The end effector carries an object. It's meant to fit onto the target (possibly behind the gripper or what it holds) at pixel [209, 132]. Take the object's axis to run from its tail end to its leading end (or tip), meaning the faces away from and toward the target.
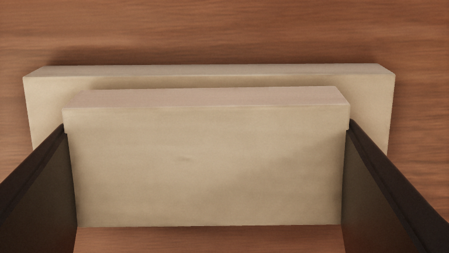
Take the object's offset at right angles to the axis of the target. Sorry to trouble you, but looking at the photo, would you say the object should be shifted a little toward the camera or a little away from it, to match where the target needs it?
toward

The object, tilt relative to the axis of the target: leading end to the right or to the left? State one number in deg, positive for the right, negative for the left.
0

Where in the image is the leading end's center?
x=209, y=144

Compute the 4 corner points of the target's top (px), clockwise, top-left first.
x=19, y=75, x=397, y=72, x=385, y=185, x=36, y=188

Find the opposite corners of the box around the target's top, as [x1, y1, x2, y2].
[19, 72, 397, 188]

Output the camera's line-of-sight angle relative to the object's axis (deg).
21

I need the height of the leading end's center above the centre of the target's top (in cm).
0.27

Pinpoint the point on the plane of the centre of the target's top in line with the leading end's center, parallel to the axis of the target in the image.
x=209, y=140

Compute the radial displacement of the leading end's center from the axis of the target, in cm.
0.20
